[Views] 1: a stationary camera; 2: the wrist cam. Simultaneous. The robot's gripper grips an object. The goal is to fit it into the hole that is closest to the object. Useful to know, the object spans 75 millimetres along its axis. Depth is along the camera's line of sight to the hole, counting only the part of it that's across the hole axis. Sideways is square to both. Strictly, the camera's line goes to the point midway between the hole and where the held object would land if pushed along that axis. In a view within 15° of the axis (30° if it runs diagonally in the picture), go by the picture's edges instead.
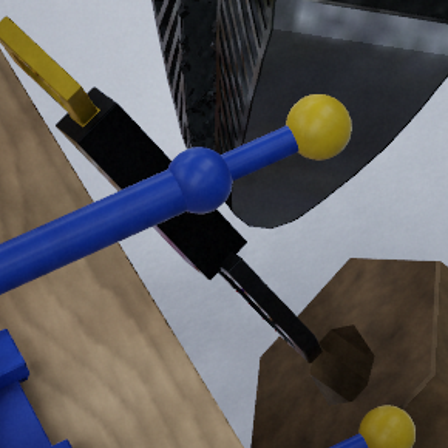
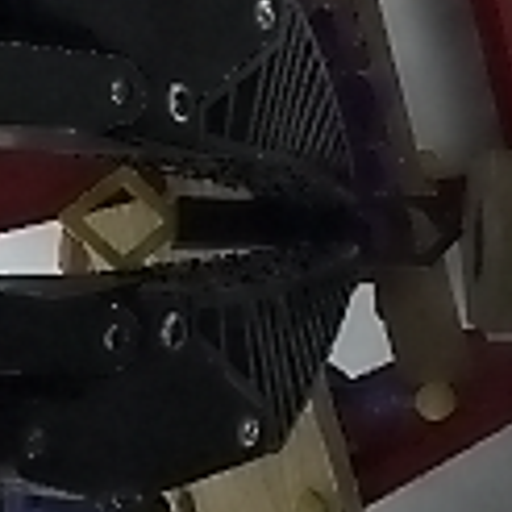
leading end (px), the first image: (316, 356)
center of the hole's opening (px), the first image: (341, 364)
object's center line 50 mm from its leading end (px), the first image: (112, 142)
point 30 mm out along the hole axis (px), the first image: (201, 265)
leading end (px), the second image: (462, 233)
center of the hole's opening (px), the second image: (478, 241)
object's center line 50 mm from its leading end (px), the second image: (210, 224)
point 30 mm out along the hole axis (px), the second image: (332, 239)
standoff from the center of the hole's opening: 3 mm
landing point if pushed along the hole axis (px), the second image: (476, 233)
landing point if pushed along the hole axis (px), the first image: (330, 367)
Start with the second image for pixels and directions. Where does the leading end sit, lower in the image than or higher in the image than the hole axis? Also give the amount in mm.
higher, 2 mm
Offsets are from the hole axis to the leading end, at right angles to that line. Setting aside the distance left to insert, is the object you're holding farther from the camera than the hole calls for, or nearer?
Farther
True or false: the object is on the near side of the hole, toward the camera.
False
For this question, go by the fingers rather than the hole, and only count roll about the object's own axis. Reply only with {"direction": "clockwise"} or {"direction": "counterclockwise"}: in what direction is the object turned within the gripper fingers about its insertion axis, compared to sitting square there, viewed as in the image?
{"direction": "counterclockwise"}
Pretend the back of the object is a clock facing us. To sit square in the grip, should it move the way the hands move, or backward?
It should move the way the hands move, 11°.
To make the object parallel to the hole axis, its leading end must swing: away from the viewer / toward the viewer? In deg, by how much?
toward, 9 deg
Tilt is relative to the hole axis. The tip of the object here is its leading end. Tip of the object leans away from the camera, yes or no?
Yes
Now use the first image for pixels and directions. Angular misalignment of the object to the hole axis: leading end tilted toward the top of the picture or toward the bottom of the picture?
down
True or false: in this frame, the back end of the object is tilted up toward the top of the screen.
True
